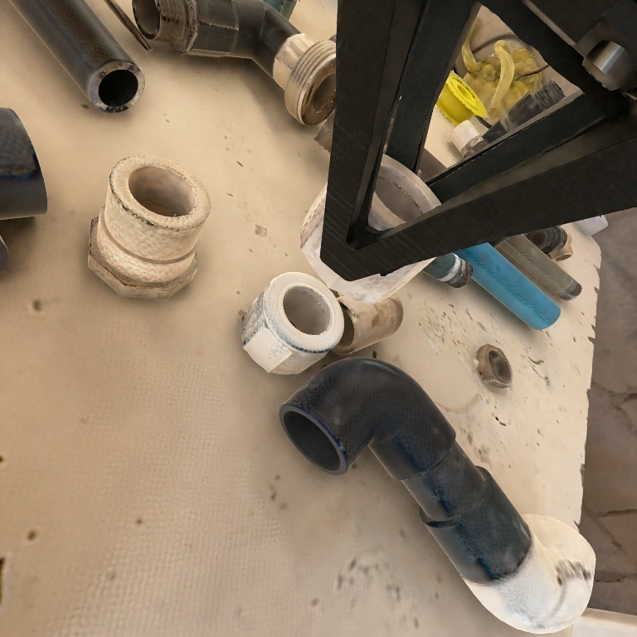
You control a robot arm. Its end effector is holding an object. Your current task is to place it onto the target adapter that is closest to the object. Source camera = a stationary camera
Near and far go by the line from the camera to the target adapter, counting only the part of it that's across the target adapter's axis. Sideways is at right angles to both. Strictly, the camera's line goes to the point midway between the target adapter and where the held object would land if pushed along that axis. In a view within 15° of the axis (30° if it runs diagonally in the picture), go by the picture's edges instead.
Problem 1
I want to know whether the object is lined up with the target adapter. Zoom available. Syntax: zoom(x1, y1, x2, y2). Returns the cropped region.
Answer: zoom(150, 130, 410, 390)
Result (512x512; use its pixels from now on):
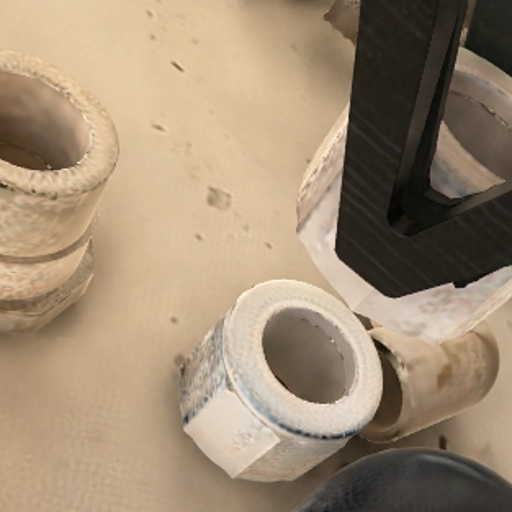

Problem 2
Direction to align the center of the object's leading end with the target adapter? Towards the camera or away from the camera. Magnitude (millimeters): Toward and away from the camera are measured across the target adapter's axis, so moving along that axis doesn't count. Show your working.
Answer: Leading end at (394, 248), target adapter at (310, 354)
Gap along the axis ≈ 35.7 mm
Pushed straight on, it lands at (292, 346)
Its miss has a component of 7.8 px towards the camera
Scale that way ≈ 3.56 px/mm
Offset = 7.8 / 3.56 = 2.2 mm
Answer: away, 2.2 mm

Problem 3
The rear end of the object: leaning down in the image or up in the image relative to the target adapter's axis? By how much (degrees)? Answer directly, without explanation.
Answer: up, 4°

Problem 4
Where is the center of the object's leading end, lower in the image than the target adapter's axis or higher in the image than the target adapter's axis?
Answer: higher
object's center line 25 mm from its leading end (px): (490, 139)
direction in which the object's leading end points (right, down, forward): [-0.49, 0.50, 0.71]
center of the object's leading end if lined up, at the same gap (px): (415, 259)
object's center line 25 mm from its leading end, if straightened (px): (496, 149)
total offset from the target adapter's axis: 4.4 mm
